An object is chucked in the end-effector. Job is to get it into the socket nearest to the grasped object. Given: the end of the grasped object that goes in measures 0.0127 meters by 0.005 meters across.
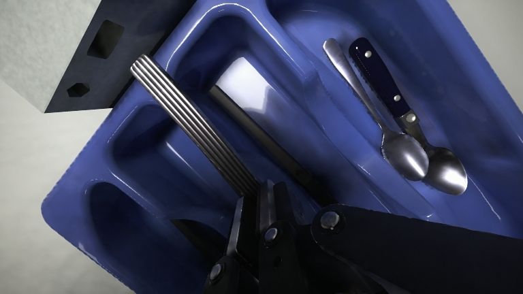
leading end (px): (139, 61)
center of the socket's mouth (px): (106, 41)
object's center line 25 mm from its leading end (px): (178, 105)
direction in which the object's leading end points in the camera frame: [-0.62, -0.76, -0.20]
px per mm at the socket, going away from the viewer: 2.1
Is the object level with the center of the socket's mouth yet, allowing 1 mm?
no
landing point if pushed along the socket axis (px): (112, 36)
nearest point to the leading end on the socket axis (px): (133, 66)
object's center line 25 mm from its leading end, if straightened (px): (181, 101)
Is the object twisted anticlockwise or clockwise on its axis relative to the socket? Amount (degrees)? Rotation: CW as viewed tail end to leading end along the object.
clockwise, 1°
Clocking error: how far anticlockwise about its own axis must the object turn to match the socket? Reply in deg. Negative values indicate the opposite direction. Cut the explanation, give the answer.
+1
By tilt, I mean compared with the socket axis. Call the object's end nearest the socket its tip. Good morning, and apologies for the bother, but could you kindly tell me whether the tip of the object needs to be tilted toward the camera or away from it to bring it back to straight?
Away
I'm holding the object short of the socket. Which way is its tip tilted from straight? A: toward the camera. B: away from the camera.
A
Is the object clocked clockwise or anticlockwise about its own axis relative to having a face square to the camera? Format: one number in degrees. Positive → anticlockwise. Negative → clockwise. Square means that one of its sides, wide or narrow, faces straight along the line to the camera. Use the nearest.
+25
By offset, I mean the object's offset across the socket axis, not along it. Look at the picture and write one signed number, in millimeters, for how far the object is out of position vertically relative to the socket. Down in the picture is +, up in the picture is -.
-3 mm
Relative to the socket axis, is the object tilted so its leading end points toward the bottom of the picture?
no
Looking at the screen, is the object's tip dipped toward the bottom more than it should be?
No
